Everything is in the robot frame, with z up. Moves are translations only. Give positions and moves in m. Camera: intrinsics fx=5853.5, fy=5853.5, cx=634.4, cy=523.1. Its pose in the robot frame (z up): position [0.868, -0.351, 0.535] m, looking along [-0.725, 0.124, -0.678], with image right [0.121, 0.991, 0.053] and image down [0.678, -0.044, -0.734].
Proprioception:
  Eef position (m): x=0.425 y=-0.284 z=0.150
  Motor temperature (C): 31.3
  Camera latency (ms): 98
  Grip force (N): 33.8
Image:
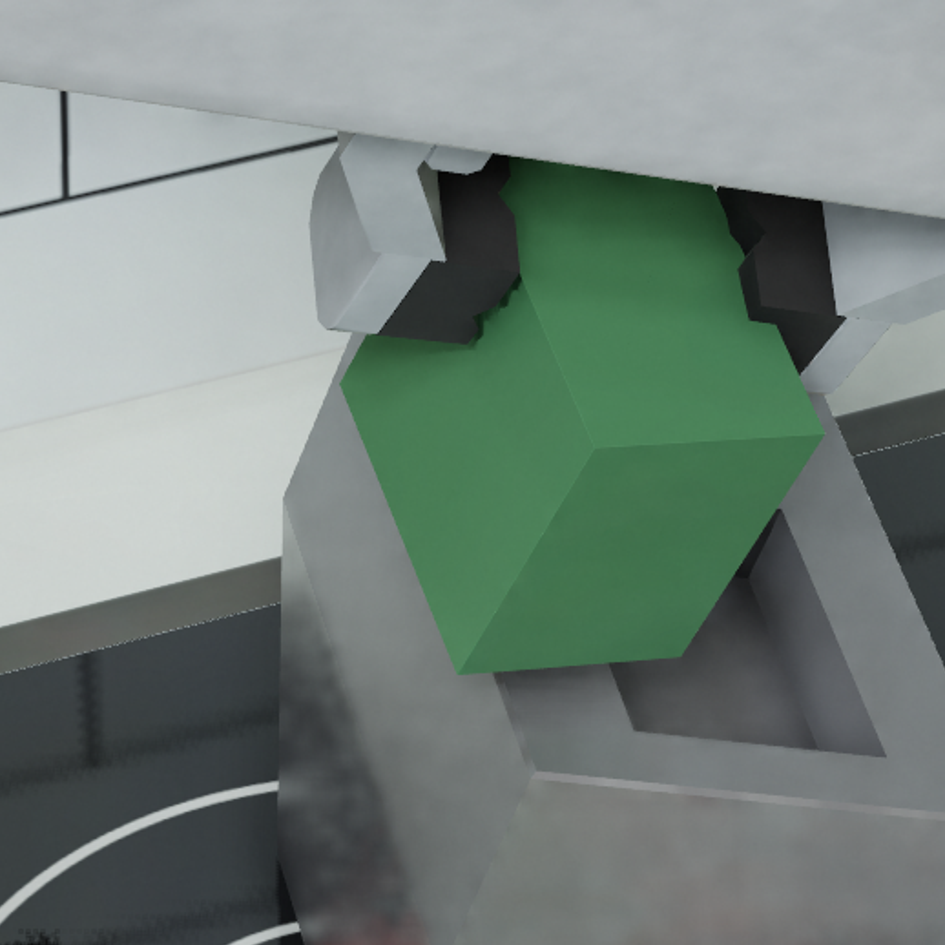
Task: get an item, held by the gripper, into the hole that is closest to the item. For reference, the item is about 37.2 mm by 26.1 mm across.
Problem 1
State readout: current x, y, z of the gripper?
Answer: x=0.425 y=-0.284 z=0.150
